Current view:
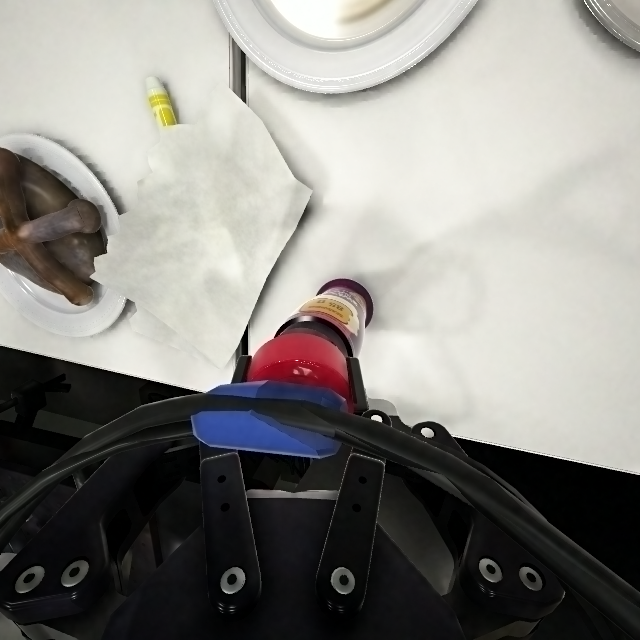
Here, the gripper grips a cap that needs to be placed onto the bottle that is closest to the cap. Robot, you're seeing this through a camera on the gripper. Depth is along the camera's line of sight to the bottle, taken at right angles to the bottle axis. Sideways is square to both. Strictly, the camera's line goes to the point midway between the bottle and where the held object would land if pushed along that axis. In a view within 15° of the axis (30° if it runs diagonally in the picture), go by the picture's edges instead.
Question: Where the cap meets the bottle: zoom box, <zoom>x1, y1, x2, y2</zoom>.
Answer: <zoom>210, 290, 380, 460</zoom>
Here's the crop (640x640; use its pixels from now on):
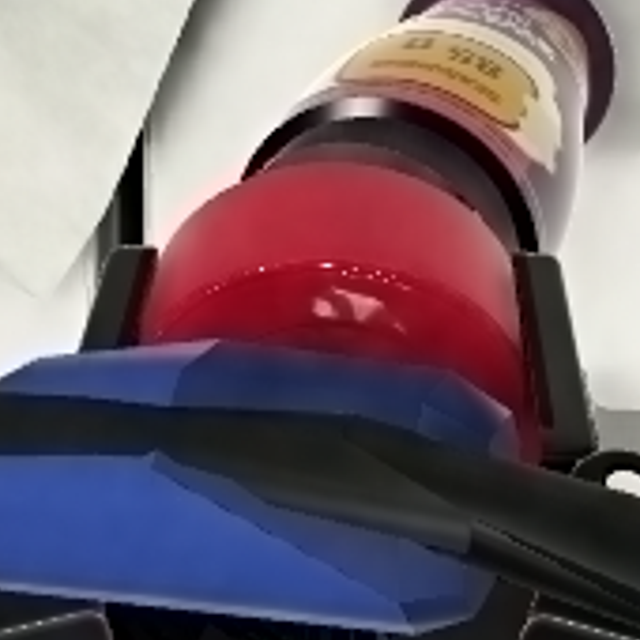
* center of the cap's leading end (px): (336, 316)
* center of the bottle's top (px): (358, 282)
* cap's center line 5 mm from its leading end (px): (335, 340)
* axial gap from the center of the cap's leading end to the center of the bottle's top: 10 mm
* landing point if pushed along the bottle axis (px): (358, 283)

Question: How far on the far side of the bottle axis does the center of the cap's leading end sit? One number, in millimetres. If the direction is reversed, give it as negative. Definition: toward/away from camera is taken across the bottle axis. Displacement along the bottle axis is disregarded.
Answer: 0

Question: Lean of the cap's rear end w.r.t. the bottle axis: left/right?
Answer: right

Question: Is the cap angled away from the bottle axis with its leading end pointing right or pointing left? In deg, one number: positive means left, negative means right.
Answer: 18.7

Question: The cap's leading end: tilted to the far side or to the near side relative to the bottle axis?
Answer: near side

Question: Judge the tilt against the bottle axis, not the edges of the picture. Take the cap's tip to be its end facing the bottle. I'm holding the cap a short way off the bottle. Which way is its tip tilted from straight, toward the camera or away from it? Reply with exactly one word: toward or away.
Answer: toward
